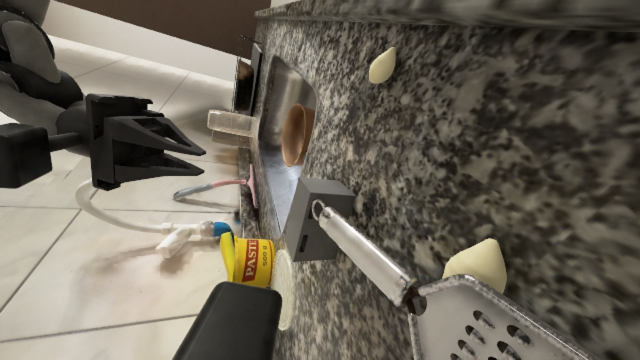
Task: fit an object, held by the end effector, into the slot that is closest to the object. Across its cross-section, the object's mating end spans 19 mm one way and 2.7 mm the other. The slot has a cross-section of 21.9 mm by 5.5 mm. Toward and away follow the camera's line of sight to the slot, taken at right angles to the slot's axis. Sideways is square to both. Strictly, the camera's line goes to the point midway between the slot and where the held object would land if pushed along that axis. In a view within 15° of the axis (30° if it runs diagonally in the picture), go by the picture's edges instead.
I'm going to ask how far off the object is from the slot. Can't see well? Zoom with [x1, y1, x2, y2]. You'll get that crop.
[260, 160, 360, 260]
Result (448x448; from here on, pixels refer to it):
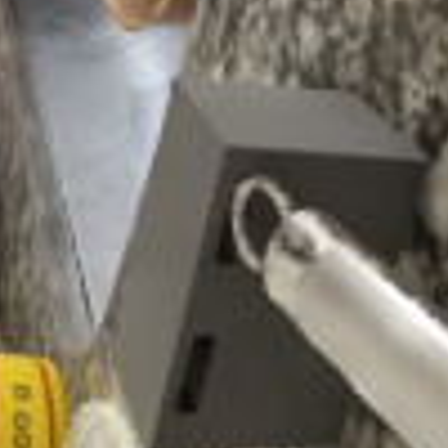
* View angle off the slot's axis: 36.1 degrees
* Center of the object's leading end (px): (236, 198)
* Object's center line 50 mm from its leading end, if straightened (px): (332, 337)
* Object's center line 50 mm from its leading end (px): (370, 325)
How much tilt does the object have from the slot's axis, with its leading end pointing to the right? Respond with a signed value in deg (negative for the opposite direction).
-7.6
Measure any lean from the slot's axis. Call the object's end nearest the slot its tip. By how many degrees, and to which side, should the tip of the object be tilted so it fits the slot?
7.6° to the right
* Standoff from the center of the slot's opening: 0.2 mm
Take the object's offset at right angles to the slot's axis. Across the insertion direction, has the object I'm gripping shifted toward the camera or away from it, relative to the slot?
It has shifted toward the camera.
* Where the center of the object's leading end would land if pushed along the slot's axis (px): (235, 198)
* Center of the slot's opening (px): (235, 221)
